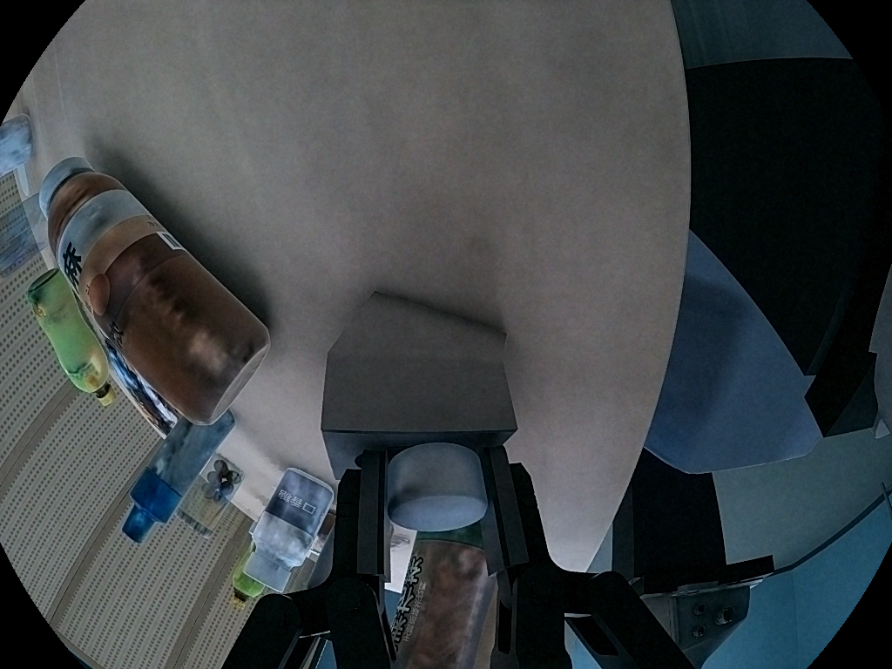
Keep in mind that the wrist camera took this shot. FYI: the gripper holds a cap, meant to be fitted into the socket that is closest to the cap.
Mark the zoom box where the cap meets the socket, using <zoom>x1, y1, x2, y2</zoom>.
<zoom>320, 250, 630, 560</zoom>
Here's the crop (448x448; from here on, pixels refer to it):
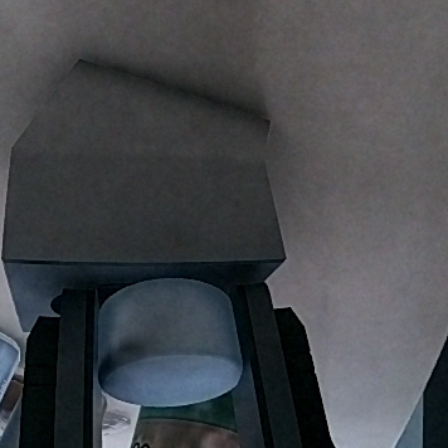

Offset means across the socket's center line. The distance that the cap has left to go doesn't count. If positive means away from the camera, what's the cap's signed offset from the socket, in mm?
-6.9 mm

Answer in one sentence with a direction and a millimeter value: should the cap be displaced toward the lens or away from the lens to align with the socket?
It should be displaced 6.9 mm away from the lens.

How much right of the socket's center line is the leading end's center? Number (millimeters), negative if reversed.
9.9

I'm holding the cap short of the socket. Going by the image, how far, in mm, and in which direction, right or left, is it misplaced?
9.9 mm, right

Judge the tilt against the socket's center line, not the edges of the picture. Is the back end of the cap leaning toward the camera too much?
Yes

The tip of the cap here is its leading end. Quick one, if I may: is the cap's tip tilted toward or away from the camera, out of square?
Away

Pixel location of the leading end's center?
(166, 313)

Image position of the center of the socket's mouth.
(121, 306)

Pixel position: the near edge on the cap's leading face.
(166, 276)

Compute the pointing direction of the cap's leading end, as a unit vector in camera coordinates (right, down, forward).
[-0.09, -0.60, 0.80]

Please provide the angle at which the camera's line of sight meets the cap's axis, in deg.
59 degrees

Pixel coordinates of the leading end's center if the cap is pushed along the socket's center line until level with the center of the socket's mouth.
(164, 294)

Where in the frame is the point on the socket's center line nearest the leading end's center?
(122, 324)
